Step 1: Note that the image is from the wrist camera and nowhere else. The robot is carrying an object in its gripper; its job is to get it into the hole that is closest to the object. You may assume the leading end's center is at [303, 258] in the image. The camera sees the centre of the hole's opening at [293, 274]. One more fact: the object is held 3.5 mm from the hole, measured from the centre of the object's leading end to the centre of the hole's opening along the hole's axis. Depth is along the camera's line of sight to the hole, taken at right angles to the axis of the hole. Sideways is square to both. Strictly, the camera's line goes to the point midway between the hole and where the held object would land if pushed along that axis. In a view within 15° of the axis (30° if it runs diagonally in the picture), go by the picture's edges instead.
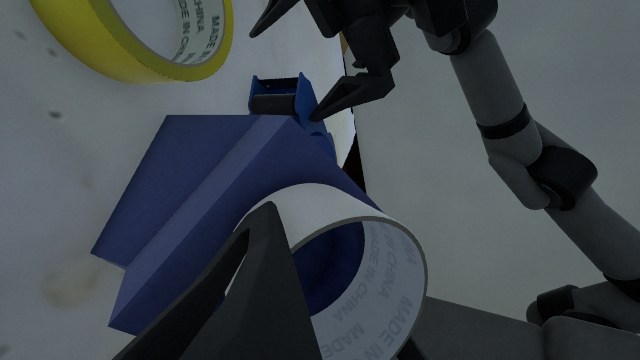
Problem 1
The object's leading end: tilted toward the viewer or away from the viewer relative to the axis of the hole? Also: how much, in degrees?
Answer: 0 deg

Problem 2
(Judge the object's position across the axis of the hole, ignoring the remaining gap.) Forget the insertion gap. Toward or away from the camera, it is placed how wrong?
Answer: Too much toward the camera

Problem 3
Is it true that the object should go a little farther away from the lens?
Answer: Yes

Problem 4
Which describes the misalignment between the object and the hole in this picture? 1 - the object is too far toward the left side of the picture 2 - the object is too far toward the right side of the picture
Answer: 2

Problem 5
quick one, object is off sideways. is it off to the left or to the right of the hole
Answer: to the right

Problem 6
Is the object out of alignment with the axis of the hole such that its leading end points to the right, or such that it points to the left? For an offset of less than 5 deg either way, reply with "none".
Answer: none

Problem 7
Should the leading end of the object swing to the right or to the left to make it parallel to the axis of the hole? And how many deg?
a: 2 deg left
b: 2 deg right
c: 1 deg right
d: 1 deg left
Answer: a

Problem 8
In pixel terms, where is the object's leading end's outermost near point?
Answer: [260, 200]

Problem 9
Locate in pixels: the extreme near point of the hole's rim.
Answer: [248, 219]

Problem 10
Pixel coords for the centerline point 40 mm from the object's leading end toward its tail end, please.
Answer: [341, 307]

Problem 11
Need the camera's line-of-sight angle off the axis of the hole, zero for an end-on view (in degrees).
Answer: 38 deg

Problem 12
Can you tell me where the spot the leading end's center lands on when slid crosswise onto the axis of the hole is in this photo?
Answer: [295, 277]

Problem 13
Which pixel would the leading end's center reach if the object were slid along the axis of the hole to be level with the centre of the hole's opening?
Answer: [300, 255]
